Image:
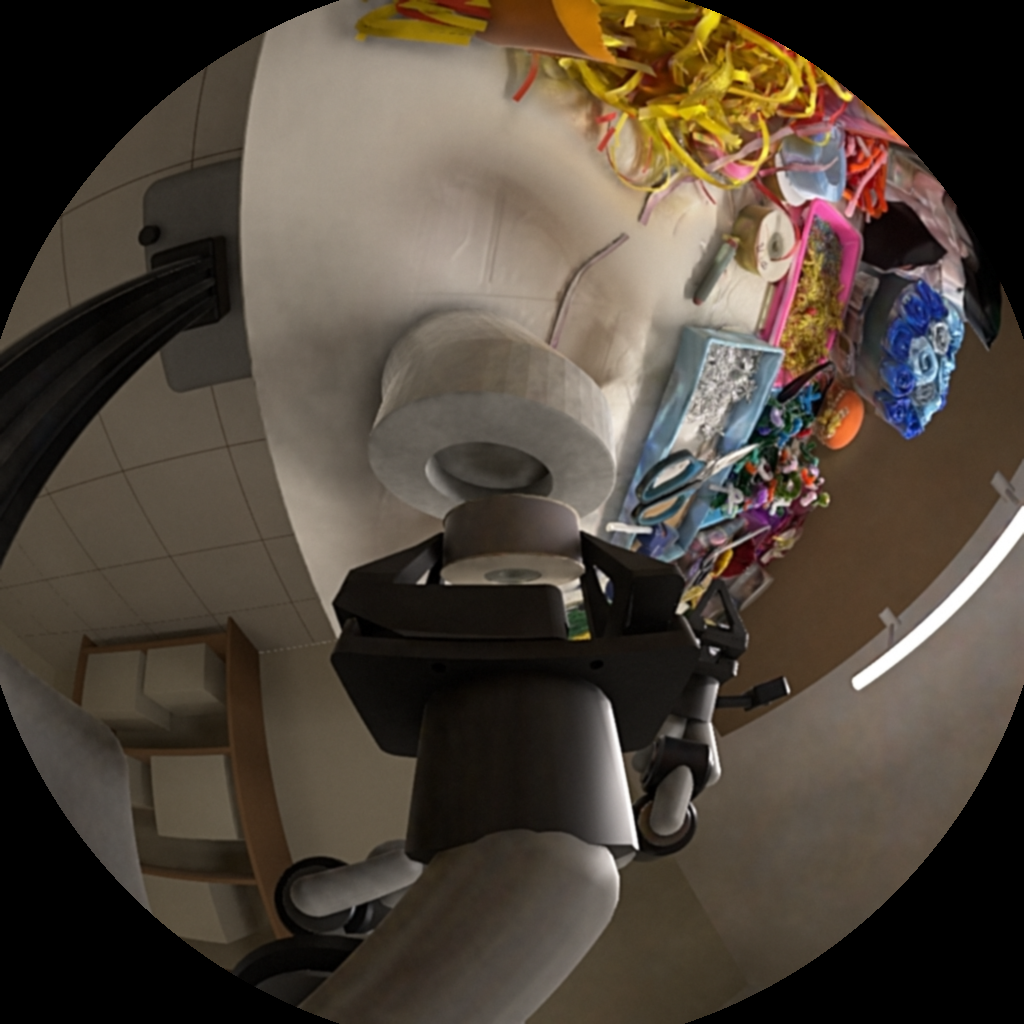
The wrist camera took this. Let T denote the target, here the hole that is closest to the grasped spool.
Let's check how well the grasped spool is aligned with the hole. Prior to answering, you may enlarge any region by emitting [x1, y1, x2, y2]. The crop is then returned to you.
[420, 380, 700, 660]
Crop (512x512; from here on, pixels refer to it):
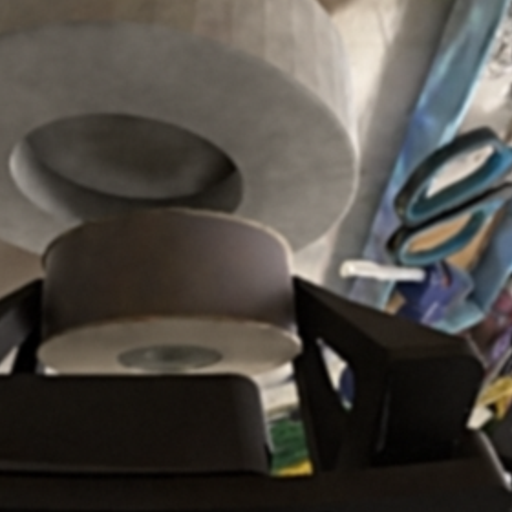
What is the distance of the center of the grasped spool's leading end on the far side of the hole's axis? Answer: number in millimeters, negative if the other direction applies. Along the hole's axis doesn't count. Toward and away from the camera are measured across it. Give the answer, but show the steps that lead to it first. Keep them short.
Leading end at (167, 265), hole at (126, 184)
Gap along the axis ≈ 26.8 mm
Pushed straight in, it lands at (175, 182)
Its miss has a component of 7.9 px closer to the camera
Scale that way ≈ 1.73 px/mm
Offset = 7.9 / 1.73 = 4.6 mm
Answer: -4.6
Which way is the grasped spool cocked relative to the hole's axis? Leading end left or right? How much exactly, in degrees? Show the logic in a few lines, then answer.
Leading end at (167, 265)
20 mm back along its center line: (168, 335)
If it were straight, that would be at (159, 334)
The difference has a component of 9.2 px right
At about 3.77 px/mm, that's 9.2 / 3.77 = 2.4 mm
Its rear end leans asin(2.4 / 20) = 7° that way, so its leading end points left
Answer: left, 7°
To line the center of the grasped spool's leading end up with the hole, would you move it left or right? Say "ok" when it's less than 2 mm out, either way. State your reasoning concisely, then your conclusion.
Leading end at (167, 265), hole at (126, 184)
Gap along the axis ≈ 26.8 mm
Pushed straight in, it lands at (175, 182)
Its miss has a component of 48.8 px right
Scale that way ≈ 3.37 px/mm
Offset = 48.8 / 3.37 = 14.5 mm
Answer: left
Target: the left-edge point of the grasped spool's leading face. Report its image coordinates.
(42, 264)
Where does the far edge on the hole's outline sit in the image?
(123, 236)
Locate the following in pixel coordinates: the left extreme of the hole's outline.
(11, 170)
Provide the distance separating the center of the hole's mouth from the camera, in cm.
20.4 cm
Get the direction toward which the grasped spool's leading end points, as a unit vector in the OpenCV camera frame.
[-0.02, -0.91, 0.41]
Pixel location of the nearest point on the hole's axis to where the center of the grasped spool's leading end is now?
(114, 265)
